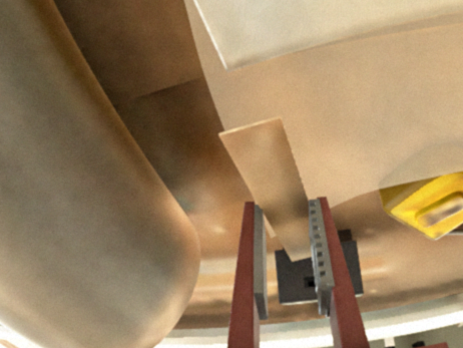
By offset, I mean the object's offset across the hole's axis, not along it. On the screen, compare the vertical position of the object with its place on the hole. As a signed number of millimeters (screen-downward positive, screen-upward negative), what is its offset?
-10 mm
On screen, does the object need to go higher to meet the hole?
No
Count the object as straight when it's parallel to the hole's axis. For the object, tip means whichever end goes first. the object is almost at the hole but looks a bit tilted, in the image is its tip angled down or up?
its tip is angled down.
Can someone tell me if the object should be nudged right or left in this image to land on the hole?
It should be nudged right.
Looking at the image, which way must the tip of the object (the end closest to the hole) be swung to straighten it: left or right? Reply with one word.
left
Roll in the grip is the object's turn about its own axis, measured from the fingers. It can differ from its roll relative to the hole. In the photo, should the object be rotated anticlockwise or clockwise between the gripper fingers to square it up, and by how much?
It should be rotated 7° clockwise between the fingers.
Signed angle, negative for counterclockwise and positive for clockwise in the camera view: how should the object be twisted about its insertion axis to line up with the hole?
7°
